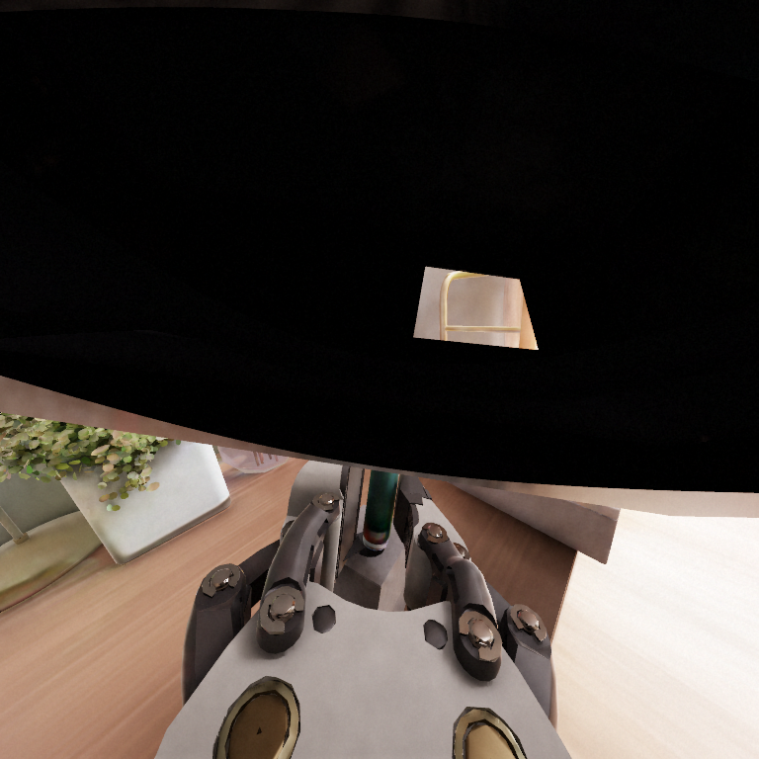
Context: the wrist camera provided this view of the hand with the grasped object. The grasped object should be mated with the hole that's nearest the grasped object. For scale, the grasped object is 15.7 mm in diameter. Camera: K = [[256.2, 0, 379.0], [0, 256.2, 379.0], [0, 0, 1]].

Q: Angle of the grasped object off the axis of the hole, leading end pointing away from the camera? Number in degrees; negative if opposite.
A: 0
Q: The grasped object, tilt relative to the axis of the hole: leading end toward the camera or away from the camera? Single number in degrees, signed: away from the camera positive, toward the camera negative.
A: 0
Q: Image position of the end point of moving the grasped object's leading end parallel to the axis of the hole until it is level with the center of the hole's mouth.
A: (374, 547)
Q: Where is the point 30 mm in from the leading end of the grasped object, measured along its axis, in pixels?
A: (382, 491)
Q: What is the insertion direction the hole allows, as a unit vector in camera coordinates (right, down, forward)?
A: [-0.14, 0.98, 0.11]
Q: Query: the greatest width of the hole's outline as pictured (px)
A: 34 px
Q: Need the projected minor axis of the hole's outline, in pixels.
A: 25 px
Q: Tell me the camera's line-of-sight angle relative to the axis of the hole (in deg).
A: 51°
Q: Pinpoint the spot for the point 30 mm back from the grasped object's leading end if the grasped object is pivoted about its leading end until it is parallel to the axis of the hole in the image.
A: (382, 491)
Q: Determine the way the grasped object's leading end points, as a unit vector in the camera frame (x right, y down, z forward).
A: [-0.13, 0.98, 0.12]
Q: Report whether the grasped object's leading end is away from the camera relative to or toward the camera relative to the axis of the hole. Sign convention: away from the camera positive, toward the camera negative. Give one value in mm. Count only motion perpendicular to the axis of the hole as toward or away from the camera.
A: -2.1
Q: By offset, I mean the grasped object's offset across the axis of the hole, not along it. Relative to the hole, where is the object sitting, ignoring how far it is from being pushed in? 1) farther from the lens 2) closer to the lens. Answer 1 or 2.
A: 2
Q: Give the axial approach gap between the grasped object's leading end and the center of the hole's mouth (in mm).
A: 4.0 mm
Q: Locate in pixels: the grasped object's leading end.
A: (375, 540)
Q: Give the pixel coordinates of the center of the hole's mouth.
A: (368, 543)
